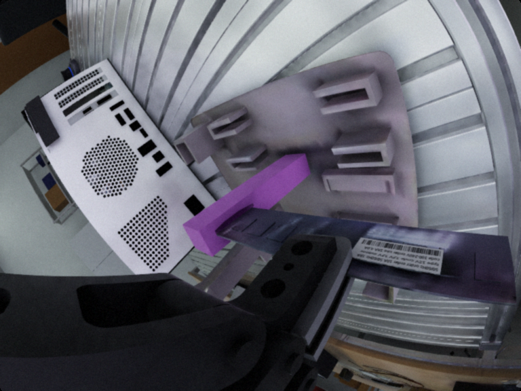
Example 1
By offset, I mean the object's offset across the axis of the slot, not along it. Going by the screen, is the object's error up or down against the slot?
The error is down on the screen.
